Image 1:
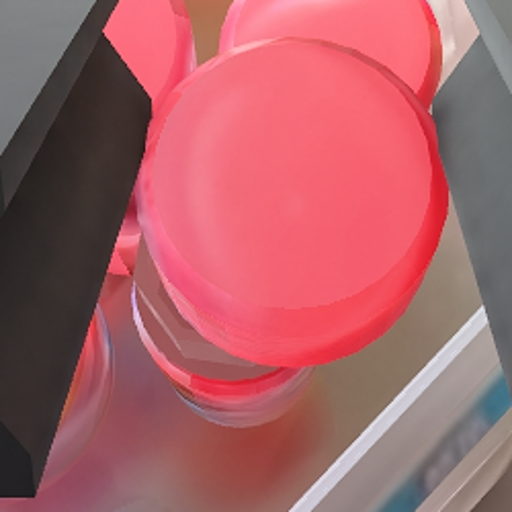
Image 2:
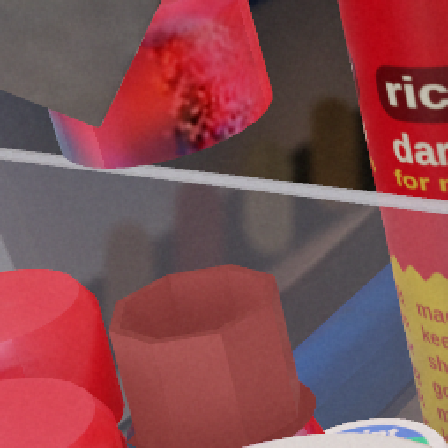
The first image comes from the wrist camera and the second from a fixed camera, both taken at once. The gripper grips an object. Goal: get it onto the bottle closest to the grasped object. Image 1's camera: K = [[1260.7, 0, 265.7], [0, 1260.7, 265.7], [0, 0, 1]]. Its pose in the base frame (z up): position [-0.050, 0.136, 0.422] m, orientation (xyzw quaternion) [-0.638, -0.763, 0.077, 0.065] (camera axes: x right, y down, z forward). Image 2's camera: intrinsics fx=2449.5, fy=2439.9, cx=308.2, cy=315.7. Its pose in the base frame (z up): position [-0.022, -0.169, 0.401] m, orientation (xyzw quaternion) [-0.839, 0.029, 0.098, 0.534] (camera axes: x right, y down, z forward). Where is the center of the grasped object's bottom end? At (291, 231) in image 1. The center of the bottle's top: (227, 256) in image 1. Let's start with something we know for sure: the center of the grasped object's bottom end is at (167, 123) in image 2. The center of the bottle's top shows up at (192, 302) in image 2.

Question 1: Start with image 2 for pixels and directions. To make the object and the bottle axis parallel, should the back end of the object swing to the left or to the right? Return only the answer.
right

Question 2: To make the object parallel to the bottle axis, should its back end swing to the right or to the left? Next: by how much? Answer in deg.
right, 3°

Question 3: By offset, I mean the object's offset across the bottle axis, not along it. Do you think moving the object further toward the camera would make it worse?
No

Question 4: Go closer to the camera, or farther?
Closer.

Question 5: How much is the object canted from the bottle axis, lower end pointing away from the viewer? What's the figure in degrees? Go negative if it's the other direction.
+1

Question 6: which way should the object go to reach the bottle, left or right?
left

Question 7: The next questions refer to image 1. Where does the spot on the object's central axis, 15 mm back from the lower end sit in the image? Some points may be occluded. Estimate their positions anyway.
(291, 187)

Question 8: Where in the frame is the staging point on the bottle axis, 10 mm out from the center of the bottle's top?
(225, 238)

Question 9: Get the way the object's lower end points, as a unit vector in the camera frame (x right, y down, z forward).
[0.02, 0.24, 0.97]

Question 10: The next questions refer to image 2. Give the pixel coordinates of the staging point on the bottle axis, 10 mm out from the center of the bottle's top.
(176, 235)

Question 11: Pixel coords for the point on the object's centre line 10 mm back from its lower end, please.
(147, 54)

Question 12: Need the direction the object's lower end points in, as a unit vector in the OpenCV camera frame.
[0.24, 0.87, 0.43]

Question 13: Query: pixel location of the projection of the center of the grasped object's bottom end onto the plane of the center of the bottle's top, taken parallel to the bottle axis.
(204, 278)

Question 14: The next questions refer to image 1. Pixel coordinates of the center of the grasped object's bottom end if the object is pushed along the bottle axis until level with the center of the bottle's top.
(287, 274)

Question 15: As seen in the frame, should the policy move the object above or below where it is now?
Above
